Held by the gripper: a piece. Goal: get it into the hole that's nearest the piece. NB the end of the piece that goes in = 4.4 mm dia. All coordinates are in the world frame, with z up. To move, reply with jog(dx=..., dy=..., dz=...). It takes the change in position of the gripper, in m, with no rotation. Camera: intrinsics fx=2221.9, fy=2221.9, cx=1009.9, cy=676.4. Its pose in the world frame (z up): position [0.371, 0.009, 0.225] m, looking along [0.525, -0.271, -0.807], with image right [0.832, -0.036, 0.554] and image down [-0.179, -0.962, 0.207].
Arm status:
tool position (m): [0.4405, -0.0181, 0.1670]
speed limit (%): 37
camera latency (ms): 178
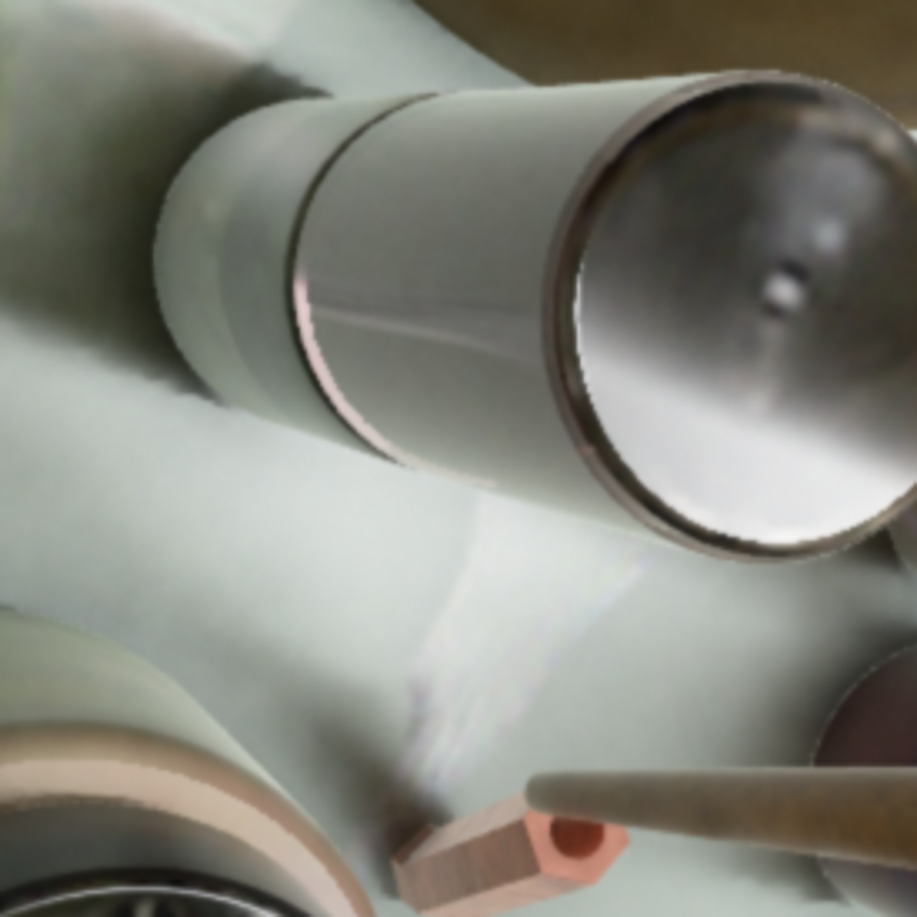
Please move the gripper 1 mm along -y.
jog(dx=0.0000, dy=-0.0010, dz=0.0000)
